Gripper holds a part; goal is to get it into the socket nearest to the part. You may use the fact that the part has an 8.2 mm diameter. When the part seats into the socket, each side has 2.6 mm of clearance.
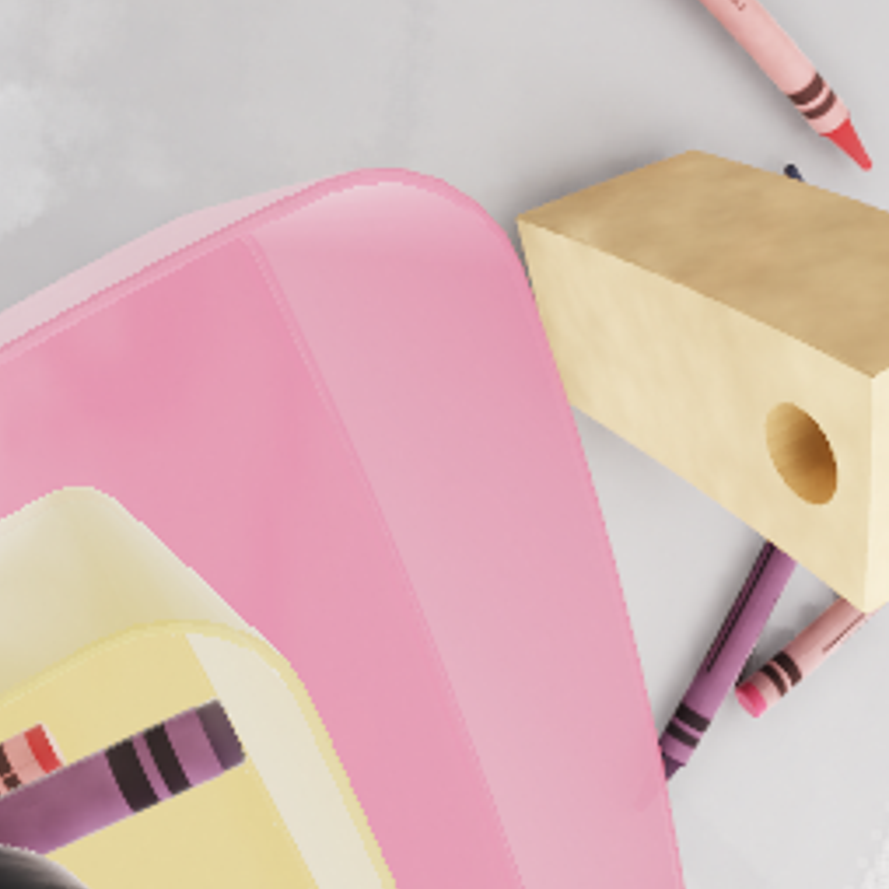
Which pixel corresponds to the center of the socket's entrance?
(800, 454)
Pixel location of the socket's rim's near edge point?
(828, 440)
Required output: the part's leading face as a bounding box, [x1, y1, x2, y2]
[219, 695, 248, 761]
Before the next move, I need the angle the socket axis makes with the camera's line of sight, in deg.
55 deg
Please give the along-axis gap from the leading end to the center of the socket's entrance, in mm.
77.9 mm
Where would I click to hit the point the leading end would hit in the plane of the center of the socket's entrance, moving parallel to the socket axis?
(778, 447)
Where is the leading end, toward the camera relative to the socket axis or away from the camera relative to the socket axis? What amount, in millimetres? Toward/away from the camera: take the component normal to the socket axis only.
away, 3.8 mm
